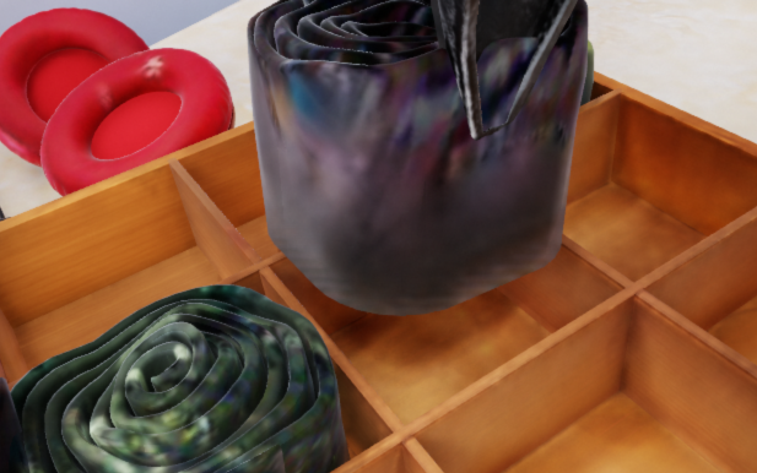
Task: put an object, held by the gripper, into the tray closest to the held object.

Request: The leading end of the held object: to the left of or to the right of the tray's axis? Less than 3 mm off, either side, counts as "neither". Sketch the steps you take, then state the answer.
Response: Lower end at [411, 228], tray at [437, 275]
Gap along the axis ≈ 9.9 mm
Pushed straight in, it lands at [414, 252]
Its miss has a component of 21.0 px left
Scale that way ≈ 3.12 px/mm
Offset = 21.0 / 3.12 = 6.7 mm
So: left
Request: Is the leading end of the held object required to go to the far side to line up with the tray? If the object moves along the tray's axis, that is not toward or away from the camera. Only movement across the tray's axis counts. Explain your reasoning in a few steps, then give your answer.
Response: Lower end at [411, 228], tray at [437, 275]
Gap along the axis ≈ 9.9 mm
Pushed straight in, it lands at [414, 252]
Its miss has a component of 25.5 px to the far side
Scale that way ≈ 2.06 px/mm
Offset = 25.5 / 2.06 = 12.4 mm
So: no
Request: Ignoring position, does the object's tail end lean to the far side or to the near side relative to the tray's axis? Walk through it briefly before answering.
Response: If it were straight, the object would be seen about 51° from end-on
It's seen about 59° from end-on
Its tail end leans 59 - 51 = 8° to the far side, so its lower end points to the near side
So: far side
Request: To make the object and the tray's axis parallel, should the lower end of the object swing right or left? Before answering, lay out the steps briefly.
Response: Lower end at [411, 228]
50 mm back along its center line: [410, 78]
If it were straight, that would be at [398, 88]
The difference has a component of 13.1 px right
At about 3.58 px/mm, that's 13.1 / 3.58 = 3.7 mm
Its tail end leans asin(3.7 / 50) = 4° that way, so its lower end points left
So: right
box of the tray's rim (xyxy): [265, 171, 629, 426]
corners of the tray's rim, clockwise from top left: [265, 265], [459, 171], [629, 286], [405, 426]
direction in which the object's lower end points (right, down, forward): [0.03, 0.84, 0.54]
